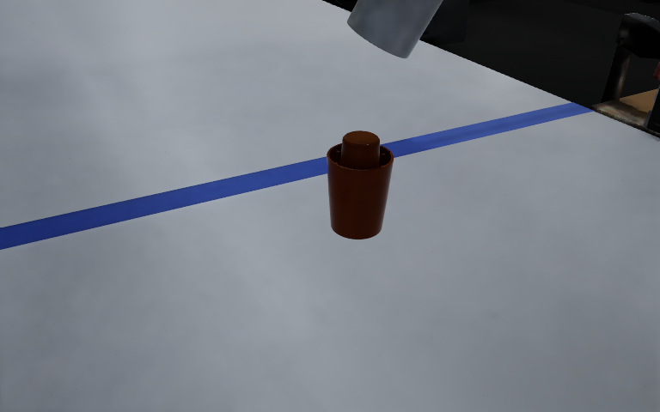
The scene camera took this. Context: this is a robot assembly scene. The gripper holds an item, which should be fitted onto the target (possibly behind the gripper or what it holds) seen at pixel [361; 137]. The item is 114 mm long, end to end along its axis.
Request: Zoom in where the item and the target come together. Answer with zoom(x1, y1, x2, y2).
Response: zoom(260, 0, 480, 220)
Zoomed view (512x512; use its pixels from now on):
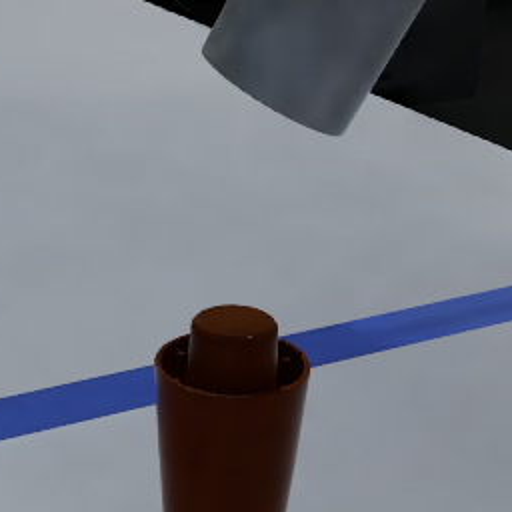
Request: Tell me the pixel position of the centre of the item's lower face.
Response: (272, 93)
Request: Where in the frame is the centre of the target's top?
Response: (234, 319)
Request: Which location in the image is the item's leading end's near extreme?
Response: (273, 111)
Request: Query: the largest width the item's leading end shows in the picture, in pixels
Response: 166
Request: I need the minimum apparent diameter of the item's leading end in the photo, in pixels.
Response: 29
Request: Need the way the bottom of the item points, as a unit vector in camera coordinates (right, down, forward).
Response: [-0.48, 0.77, 0.43]
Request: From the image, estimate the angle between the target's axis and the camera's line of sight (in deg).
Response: 66
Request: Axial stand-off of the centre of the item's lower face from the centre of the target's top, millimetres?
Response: 25 mm
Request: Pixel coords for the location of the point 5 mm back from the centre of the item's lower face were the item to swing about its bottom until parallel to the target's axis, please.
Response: (275, 44)
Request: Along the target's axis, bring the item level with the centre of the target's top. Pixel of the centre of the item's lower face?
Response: (258, 312)
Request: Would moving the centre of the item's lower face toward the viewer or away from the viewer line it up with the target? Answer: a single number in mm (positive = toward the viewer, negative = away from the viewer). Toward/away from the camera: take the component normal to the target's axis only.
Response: 2
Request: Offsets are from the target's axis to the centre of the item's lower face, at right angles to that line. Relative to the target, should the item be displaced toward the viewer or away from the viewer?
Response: Toward the viewer
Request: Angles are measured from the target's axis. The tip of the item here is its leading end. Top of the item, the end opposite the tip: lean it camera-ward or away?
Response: Camera-ward
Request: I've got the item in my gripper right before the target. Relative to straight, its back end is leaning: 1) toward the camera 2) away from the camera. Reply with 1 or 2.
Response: 2
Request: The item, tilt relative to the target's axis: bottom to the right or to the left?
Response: Left
